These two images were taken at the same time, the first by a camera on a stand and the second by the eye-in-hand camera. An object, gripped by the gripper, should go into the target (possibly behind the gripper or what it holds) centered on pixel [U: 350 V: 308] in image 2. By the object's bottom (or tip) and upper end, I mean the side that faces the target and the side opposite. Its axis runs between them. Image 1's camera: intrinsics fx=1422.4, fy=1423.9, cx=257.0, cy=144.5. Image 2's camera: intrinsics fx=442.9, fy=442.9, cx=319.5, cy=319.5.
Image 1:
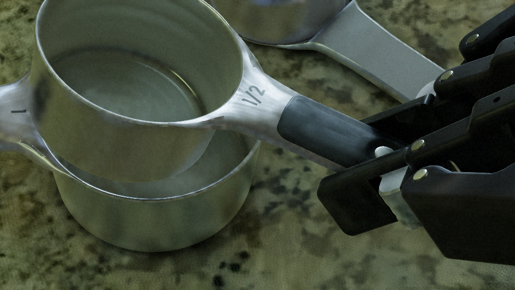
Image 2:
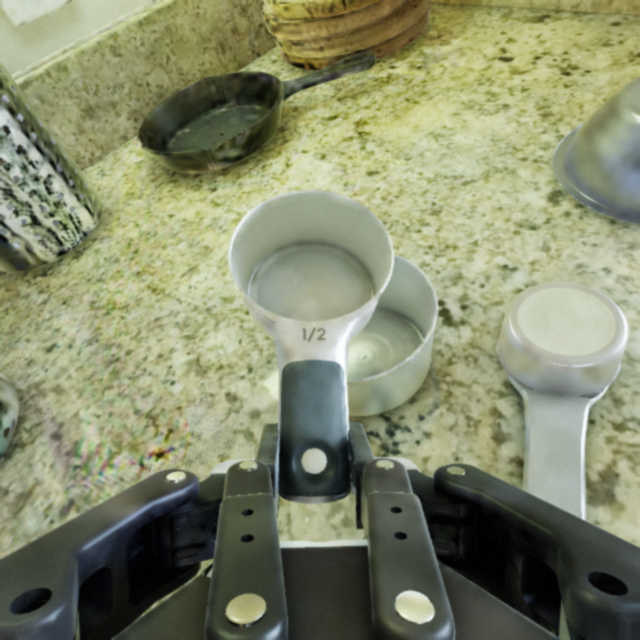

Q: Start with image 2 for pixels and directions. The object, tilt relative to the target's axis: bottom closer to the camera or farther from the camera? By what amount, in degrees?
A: farther, 13 degrees
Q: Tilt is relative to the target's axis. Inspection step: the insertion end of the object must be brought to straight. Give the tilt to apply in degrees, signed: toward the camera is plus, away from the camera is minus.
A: 13°
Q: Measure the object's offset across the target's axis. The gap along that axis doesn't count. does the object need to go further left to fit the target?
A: no
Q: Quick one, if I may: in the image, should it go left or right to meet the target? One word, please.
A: right
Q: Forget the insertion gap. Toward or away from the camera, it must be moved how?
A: Toward the camera
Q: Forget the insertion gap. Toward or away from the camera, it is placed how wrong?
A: Too far away from the camera
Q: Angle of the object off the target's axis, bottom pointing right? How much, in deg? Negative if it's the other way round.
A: -11
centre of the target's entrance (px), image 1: [152, 100]
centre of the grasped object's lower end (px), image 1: [119, 114]
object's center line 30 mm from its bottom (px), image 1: [139, 54]
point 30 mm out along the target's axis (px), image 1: [150, 50]
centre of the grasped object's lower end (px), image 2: [311, 292]
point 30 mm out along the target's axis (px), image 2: [339, 268]
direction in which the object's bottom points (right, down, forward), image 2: [-0.02, 0.48, 0.88]
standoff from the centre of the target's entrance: 12 mm
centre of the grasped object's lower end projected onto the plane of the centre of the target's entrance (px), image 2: [316, 307]
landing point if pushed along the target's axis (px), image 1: [120, 133]
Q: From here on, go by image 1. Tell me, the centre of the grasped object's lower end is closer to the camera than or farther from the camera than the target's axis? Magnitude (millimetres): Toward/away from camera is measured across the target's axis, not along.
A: closer, 14 mm
